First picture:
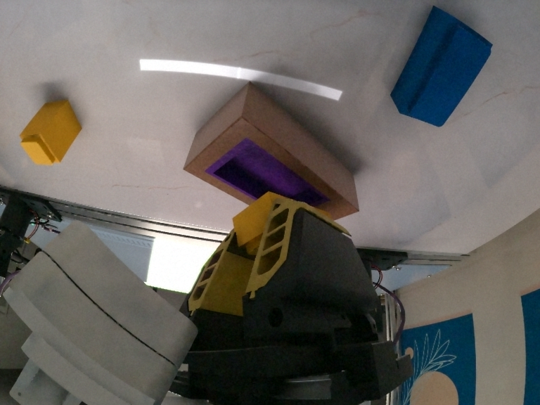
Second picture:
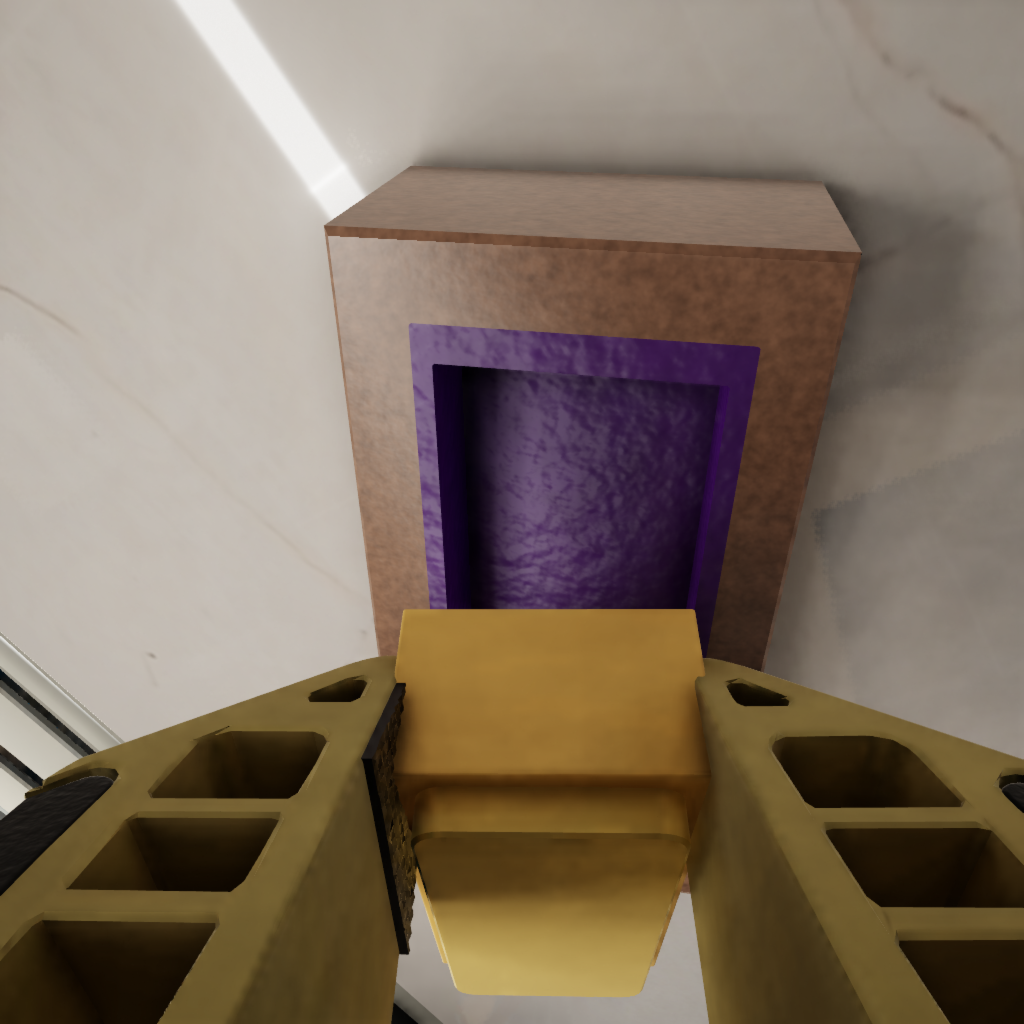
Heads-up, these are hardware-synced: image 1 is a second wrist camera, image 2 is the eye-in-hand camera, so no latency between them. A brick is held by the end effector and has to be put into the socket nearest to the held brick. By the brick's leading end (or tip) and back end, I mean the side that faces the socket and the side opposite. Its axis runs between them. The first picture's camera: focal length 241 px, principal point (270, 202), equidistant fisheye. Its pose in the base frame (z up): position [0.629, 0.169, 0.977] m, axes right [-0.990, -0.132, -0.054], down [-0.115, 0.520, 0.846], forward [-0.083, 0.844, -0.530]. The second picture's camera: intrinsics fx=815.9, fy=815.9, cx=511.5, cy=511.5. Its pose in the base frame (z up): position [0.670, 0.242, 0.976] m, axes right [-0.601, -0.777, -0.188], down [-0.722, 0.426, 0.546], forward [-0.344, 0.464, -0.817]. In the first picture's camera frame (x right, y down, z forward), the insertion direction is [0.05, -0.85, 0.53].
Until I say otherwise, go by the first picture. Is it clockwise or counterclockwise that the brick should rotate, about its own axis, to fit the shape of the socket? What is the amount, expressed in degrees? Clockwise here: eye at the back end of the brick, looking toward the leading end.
0°
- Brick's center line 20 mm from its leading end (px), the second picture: (548, 900)
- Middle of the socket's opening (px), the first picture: (271, 186)
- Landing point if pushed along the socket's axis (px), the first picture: (286, 195)
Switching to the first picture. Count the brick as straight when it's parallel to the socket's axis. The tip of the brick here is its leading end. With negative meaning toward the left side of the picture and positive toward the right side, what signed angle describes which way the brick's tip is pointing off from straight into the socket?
-16°
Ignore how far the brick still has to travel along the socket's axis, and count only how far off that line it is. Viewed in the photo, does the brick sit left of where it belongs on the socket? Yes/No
No
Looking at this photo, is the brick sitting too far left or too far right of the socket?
It's sitting too far right.
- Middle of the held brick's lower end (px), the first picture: (285, 215)
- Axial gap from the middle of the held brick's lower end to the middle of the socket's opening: 15.3 mm
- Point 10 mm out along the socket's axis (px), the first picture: (270, 199)
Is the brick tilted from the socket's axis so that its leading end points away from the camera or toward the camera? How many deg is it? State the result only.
Toward, 3°
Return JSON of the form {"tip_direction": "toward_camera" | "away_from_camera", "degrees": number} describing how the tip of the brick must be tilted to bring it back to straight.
{"tip_direction": "away_from_camera", "degrees": 3}
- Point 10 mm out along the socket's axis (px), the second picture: (556, 641)
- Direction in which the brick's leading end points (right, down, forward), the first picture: [-0.22, -0.85, 0.48]
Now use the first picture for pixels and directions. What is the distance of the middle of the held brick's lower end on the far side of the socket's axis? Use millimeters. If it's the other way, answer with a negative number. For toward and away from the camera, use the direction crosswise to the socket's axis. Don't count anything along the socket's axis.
10.5
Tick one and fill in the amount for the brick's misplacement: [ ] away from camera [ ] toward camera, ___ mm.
Away from camera, 10.5 mm
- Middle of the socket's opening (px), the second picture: (566, 594)
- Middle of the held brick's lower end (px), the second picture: (547, 746)
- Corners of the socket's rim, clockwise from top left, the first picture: (212, 173), (250, 144), (323, 198), (285, 214)
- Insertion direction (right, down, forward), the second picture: [0.19, -0.55, 0.82]
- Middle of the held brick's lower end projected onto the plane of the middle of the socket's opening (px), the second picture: (562, 668)
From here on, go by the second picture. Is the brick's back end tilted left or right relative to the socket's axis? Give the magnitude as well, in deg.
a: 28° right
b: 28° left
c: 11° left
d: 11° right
d
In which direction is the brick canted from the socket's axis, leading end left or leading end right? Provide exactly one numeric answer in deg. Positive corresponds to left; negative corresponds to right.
11
